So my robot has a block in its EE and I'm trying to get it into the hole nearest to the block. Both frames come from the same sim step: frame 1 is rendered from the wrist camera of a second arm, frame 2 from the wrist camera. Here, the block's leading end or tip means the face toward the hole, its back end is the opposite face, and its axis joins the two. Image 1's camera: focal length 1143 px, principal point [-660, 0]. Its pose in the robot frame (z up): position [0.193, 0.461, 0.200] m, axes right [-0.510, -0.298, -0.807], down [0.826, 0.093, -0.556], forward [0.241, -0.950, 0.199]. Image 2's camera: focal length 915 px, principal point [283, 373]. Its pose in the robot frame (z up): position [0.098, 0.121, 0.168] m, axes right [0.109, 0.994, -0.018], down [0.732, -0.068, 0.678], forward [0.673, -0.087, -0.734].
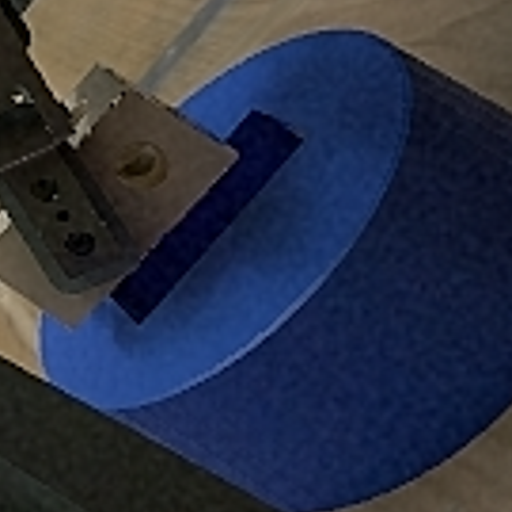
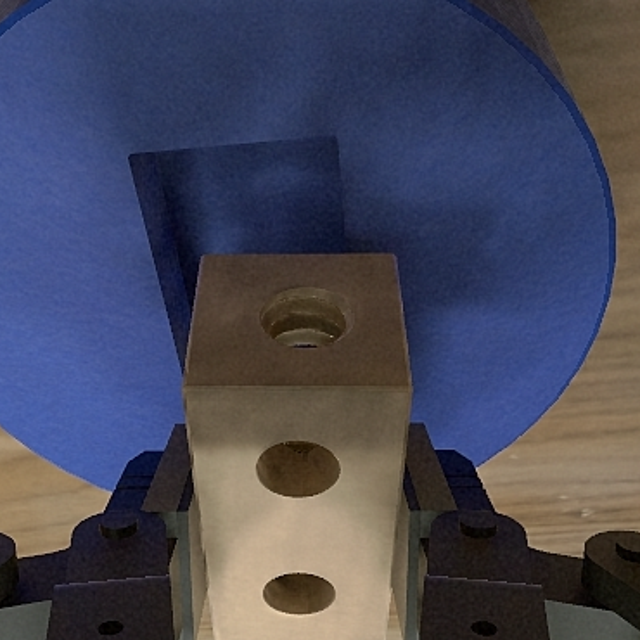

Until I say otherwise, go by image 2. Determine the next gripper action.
Turn the block 5 deg counterclockwise, as seen from its back end. Shift the block 7.8 mm left and 9.8 mm to the near side. Then guide it straight in.
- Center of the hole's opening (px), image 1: [197, 214]
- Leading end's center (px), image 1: [137, 226]
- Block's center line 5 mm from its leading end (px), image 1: [120, 215]
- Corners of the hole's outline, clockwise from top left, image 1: [252, 108], [311, 132], [139, 326], [98, 285]
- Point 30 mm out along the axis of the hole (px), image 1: [93, 149]
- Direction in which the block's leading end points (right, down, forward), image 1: [0.81, 0.56, -0.20]
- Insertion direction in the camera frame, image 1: [0.81, 0.56, -0.20]
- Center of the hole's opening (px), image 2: [257, 308]
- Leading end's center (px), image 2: [299, 396]
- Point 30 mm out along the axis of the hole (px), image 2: [250, 432]
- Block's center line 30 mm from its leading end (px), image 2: [298, 536]
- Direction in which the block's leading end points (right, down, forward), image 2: [0.02, -0.68, 0.74]
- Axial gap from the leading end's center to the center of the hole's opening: 11.7 mm
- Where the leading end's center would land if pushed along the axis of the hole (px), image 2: [300, 351]
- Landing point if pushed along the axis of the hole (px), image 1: [179, 252]
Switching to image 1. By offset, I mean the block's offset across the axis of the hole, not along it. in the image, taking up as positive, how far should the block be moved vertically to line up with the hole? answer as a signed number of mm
+11.0 mm
